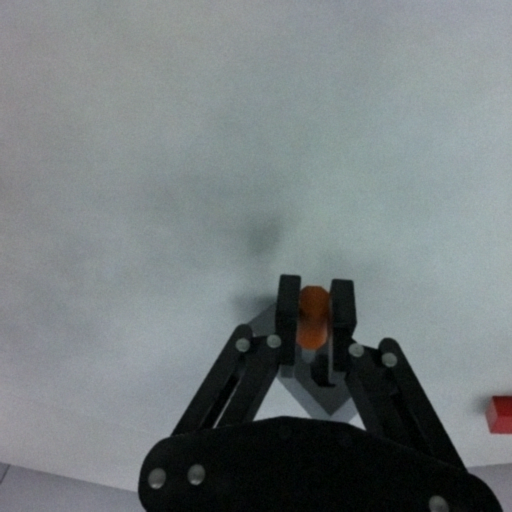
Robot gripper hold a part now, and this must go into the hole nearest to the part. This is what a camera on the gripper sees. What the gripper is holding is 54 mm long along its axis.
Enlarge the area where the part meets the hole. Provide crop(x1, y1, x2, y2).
crop(250, 290, 370, 410)
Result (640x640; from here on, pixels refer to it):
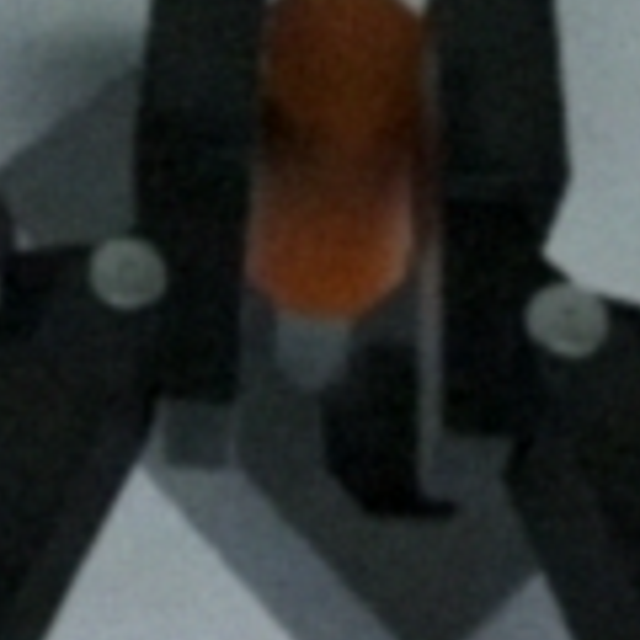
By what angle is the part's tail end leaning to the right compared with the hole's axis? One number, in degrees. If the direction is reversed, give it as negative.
5
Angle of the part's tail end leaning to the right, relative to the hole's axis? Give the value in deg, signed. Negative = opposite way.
5
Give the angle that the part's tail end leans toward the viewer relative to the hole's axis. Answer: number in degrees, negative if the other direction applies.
1
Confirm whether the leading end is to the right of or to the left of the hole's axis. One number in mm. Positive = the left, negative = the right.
8.6
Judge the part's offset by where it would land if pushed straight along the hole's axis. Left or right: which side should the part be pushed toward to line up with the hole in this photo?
right
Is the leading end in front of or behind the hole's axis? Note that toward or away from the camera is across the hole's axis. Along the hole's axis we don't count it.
behind
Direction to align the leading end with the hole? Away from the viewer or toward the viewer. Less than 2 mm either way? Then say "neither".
toward
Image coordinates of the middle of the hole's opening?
(407, 427)
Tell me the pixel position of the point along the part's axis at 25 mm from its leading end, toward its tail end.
(321, 249)
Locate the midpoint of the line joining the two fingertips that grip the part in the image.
(343, 1)
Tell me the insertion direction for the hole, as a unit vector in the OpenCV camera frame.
[0.15, 0.65, 0.74]
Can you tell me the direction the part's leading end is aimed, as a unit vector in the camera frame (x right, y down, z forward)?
[0.06, 0.65, 0.76]
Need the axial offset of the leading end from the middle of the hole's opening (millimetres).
2.2
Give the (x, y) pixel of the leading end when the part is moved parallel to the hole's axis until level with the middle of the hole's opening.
(309, 391)
